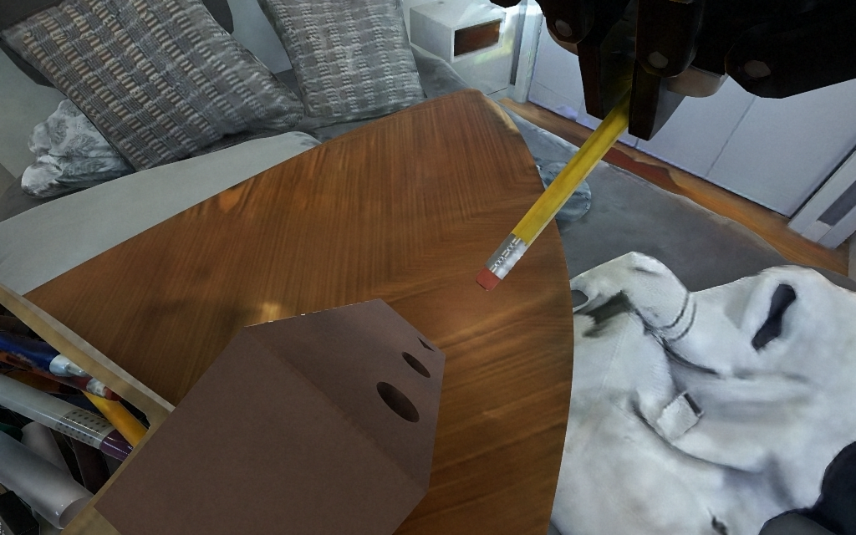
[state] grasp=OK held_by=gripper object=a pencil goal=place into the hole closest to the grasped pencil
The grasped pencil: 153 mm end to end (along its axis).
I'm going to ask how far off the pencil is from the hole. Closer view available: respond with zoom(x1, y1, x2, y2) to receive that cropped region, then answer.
zoom(310, 170, 560, 420)
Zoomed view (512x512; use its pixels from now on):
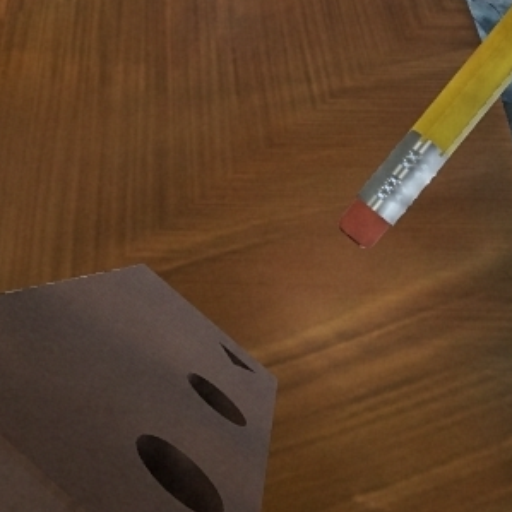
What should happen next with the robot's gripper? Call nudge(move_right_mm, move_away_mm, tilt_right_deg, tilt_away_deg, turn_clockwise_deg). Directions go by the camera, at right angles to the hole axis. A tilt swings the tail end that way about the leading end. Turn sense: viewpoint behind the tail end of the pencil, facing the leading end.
nudge(0.1, 6.3, 1, 0, 0)
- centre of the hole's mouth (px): (216, 398)
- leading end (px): (350, 239)
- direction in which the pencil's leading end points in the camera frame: [-0.63, 0.77, 0.02]
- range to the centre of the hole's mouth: 13.3 cm
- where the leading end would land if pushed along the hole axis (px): (210, 405)
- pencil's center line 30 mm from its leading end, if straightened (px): (476, 90)
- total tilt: 1 deg
